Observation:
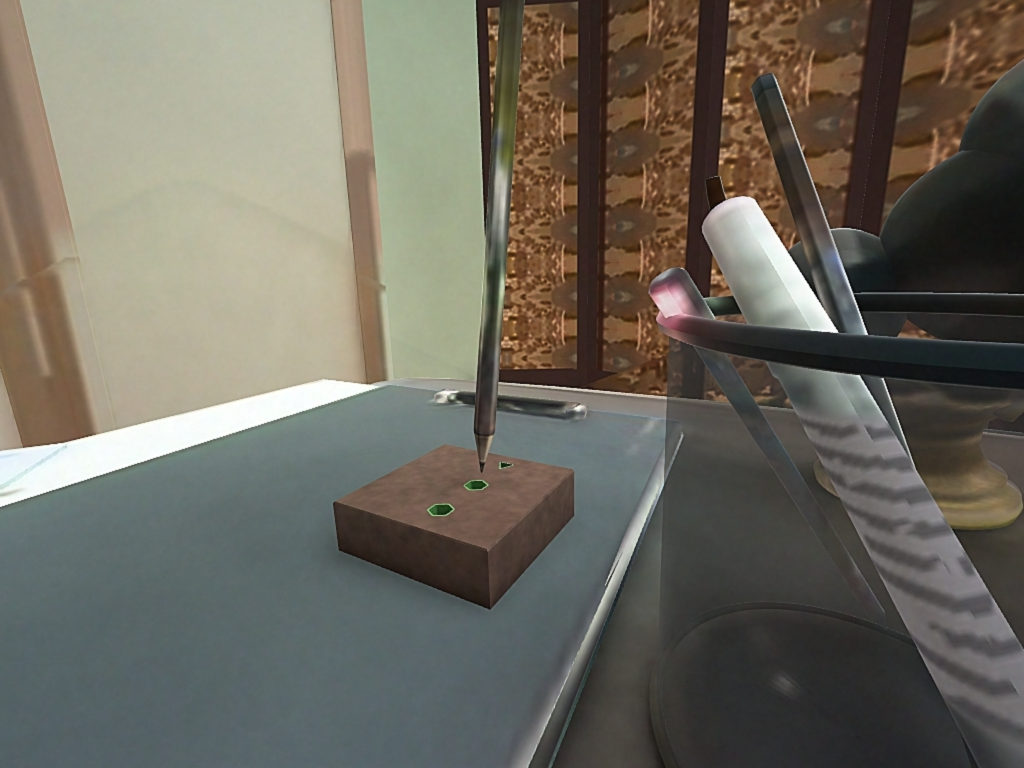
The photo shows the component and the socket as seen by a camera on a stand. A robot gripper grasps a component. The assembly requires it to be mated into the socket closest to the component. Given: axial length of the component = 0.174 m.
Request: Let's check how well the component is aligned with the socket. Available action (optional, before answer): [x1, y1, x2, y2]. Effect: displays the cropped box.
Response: [420, 390, 530, 500]
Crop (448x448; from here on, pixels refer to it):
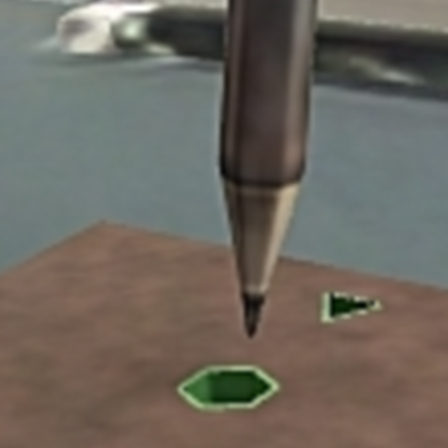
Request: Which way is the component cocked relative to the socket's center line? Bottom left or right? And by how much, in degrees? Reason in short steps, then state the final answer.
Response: Bottom at [250, 335]
20 mm back along its center line: [265, 105]
If it were straight, that would be at [240, 110]
The difference has a component of 25.7 px right
At about 12.08 px/mm, that's 25.7 / 12.08 = 2.1 mm
Its tail end leans asin(2.1 / 20) = 6° that way, so its bottom points left
Answer: 6° left
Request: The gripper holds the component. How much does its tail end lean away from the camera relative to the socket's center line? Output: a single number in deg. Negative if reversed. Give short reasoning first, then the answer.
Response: If it were straight, the component would be seen about 66° from end-on
It's seen about 71° from end-on
Its tail end leans 71 - 66 = 5° away from the camera, so its bottom points towards the camera
Answer: 5
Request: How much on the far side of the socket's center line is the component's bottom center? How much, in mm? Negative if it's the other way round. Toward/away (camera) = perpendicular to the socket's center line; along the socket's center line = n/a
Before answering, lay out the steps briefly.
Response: Bottom at [250, 335], socket at [227, 387]
Gap along the axis ≈ 5.2 mm
Pushed straight in, it lands at [253, 392]
Its miss has a component of 6.6 px towards the camera
Scale that way ≈ 5.09 px/mm
Offset = 6.6 / 5.09 = 1.3 mm
Answer: -1.3
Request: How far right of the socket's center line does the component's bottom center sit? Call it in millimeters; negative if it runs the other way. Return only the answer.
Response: 2.2
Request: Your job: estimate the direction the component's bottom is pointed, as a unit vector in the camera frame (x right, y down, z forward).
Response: [-0.07, 0.99, 0.14]
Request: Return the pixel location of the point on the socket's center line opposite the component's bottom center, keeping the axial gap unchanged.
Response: [225, 331]
